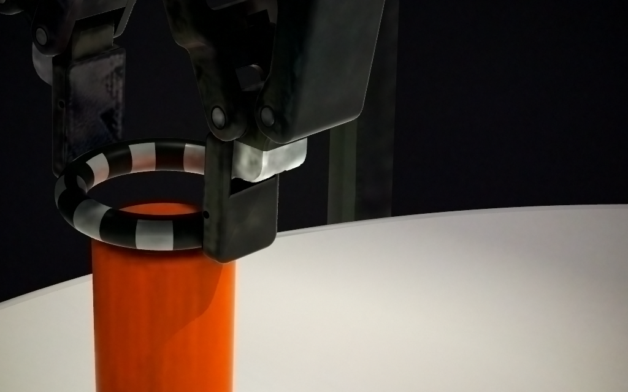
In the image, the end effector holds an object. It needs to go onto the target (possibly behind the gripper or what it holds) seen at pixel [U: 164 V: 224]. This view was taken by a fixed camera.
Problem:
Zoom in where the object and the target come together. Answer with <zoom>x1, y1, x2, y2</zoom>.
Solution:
<zoom>0, 32, 360, 392</zoom>
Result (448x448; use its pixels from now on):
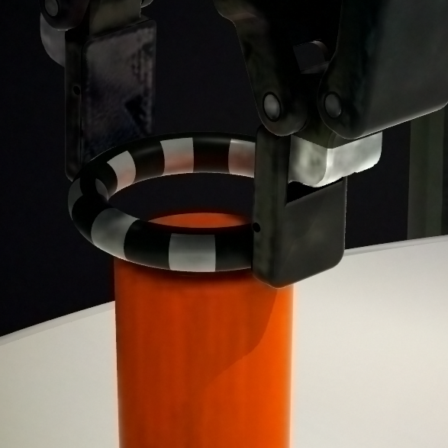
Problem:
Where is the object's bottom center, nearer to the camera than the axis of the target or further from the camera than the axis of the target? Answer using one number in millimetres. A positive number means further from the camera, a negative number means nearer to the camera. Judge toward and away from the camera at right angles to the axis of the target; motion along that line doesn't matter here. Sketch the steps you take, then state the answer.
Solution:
Bottom at (203, 218), target at (204, 239)
Gap along the axis ≈ 5.2 mm
Pushed straight on, it lands at (203, 240)
Its miss has a component of 1.1 px nearer to the camera
Scale that way ≈ 1.64 px/mm
Offset = 1.1 / 1.64 = 0.7 mm
=> -0.7
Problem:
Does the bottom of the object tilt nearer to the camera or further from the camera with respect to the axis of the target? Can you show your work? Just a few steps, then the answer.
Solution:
If it were straight, the object would be seen about 69° from end-on
It's seen about 65° from end-on
Its top leans 69 - 65 = 4° nearer to the camera, so its bottom points further from the camera
=> further
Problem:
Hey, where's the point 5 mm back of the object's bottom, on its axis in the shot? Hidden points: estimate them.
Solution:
(203, 198)
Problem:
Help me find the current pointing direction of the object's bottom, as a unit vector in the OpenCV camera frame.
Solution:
[-0.03, 0.91, 0.42]
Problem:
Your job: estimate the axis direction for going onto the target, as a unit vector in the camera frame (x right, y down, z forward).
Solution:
[-0.02, 0.93, 0.36]
